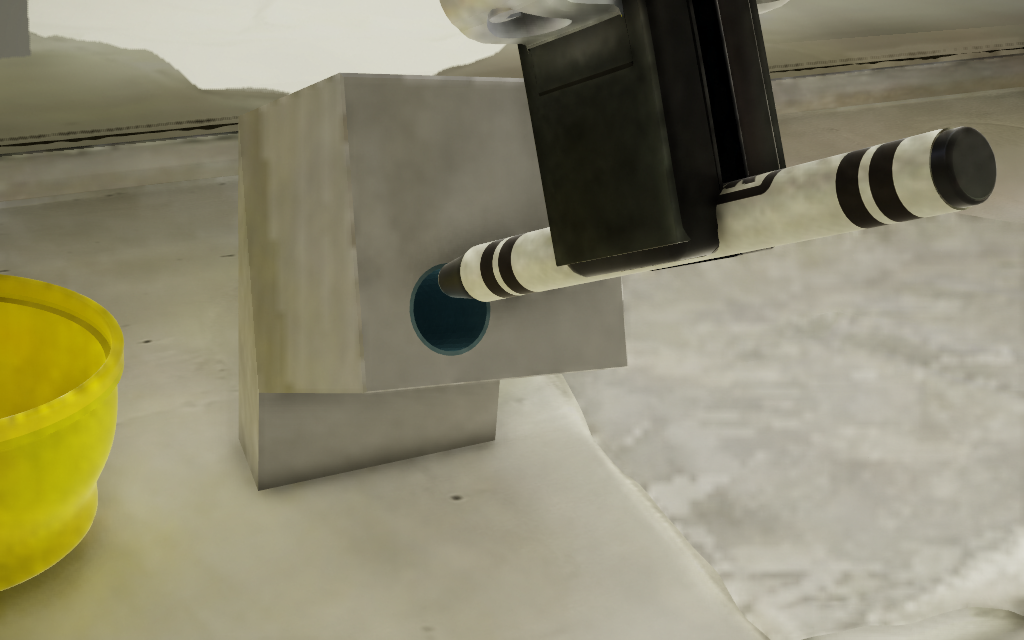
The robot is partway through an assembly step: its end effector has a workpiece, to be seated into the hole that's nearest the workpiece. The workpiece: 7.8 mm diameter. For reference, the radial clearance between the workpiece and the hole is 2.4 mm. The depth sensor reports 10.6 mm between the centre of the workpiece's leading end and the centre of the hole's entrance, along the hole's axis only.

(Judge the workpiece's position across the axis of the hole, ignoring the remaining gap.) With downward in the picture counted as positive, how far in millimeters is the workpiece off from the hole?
-4 mm
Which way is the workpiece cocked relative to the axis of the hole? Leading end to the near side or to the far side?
near side
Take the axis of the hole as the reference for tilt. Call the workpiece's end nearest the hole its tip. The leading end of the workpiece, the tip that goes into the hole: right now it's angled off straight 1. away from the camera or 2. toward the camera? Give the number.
2
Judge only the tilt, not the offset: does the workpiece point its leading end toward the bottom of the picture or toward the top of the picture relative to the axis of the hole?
down
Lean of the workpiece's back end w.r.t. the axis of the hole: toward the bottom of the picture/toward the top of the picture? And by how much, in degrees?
up, 3°
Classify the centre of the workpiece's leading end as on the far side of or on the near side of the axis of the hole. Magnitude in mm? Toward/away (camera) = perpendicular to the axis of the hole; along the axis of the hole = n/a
near side, 6 mm
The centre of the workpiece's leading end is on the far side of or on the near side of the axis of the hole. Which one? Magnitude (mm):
near side, 6 mm
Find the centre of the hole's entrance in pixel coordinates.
(450, 309)
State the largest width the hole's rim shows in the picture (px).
84 px
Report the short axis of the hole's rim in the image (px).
73 px
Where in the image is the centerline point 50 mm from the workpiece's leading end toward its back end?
(689, 227)
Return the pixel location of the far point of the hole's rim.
(486, 305)
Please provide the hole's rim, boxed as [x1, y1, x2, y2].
[413, 267, 486, 351]
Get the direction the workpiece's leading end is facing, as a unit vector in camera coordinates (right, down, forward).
[-0.58, 0.10, 0.81]
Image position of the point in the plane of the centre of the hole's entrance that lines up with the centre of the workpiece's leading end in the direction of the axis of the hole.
(414, 285)
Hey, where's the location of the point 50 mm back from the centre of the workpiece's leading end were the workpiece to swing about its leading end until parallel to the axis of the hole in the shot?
(668, 252)
